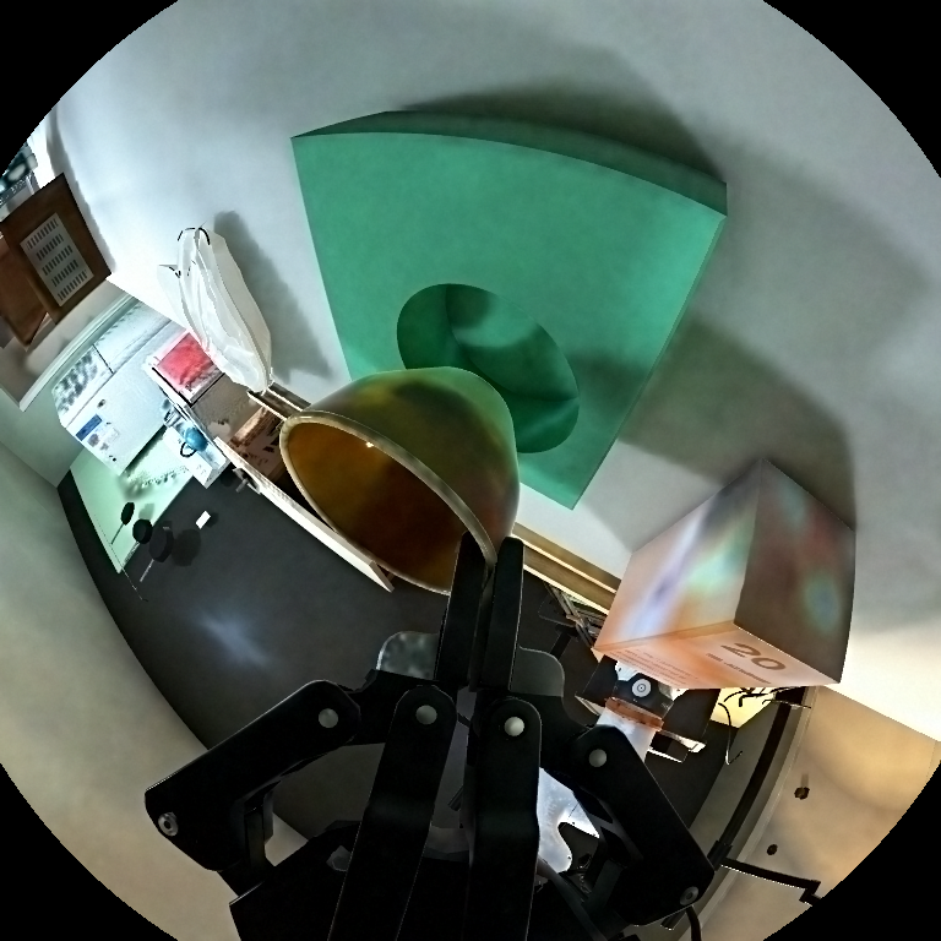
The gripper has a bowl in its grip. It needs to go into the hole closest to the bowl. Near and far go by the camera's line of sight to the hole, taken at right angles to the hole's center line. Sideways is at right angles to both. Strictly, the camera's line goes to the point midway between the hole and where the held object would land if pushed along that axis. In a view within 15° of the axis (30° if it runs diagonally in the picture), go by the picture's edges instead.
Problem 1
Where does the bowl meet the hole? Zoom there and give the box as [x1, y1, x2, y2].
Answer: [310, 250, 690, 630]
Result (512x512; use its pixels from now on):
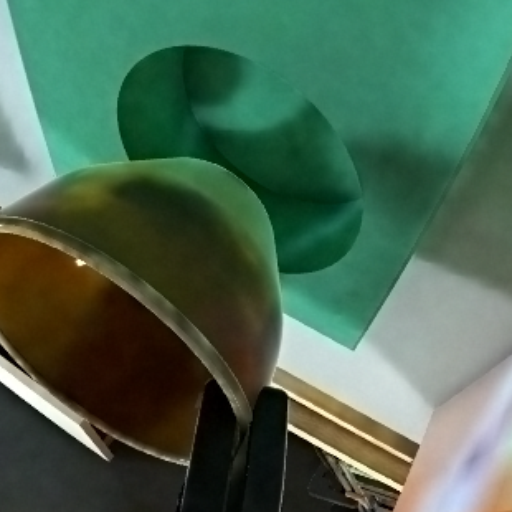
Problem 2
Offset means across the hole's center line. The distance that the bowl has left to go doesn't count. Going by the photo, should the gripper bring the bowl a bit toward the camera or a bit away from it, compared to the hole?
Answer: A bit toward the camera, 15 mm.
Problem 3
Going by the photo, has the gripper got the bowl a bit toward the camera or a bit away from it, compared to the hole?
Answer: A bit away from the camera, 15 mm.
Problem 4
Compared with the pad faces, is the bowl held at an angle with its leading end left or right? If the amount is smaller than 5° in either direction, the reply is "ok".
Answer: right
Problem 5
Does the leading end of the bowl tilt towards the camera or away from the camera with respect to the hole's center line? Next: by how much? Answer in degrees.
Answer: away, 9°
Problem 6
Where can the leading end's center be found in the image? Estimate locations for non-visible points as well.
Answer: [209, 217]
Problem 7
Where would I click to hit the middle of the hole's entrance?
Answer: [228, 173]
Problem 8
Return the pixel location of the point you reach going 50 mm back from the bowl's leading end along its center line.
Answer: [90, 361]
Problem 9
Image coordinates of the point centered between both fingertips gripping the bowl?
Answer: [243, 405]
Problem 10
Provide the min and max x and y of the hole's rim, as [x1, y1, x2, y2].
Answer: [117, 46, 362, 273]
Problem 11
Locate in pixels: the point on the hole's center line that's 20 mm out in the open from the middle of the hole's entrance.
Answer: [179, 229]
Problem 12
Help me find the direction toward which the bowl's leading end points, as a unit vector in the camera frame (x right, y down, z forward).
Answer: [0.48, -0.67, 0.57]
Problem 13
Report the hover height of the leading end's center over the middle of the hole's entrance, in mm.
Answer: 3 mm
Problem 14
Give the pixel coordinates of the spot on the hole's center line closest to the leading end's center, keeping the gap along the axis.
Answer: [221, 181]
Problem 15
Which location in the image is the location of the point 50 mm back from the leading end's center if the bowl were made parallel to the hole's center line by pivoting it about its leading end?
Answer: [86, 371]
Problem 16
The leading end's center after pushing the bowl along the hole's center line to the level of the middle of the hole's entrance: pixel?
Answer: [216, 209]
